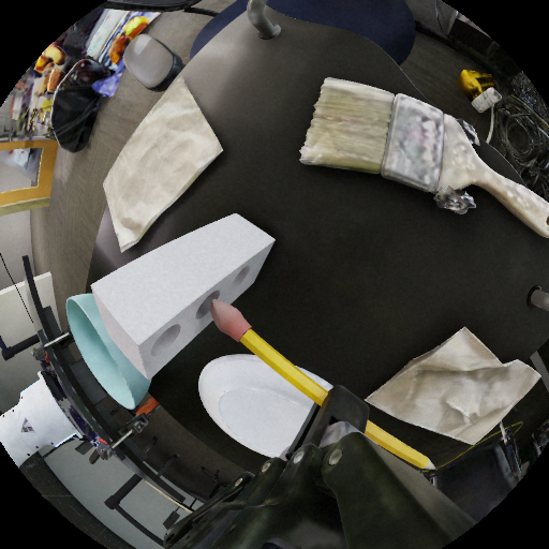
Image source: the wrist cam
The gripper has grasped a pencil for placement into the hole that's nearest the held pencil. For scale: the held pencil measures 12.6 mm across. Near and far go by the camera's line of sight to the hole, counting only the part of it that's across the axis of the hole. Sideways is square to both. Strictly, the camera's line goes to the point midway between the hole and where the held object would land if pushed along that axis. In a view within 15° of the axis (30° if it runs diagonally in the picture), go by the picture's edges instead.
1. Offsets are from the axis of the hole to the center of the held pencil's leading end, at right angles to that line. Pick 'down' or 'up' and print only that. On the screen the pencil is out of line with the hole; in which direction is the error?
up

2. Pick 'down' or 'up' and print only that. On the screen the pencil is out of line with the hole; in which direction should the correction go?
down

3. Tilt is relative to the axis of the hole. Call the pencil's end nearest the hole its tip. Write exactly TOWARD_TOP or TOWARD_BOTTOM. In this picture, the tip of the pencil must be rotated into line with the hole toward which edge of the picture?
TOWARD_BOTTOM

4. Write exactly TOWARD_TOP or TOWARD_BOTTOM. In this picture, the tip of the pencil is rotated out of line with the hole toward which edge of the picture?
TOWARD_TOP

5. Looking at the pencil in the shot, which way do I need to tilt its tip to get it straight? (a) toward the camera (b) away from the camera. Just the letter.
a

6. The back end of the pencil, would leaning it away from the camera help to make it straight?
Yes
